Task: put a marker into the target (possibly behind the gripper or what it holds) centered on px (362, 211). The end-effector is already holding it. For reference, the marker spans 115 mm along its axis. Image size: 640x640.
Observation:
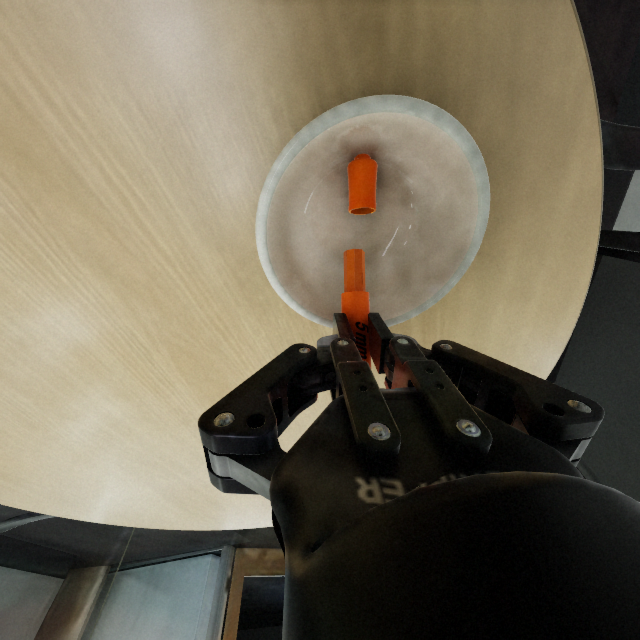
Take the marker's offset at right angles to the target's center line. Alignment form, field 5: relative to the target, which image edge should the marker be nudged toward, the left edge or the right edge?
Right edge
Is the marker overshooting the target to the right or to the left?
left
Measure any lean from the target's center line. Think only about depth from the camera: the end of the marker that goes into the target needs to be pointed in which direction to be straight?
Toward the camera
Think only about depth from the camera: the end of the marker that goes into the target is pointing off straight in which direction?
Away from the camera
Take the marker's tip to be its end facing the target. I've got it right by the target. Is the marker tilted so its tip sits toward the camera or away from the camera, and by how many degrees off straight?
Tip away from the camera, 11°
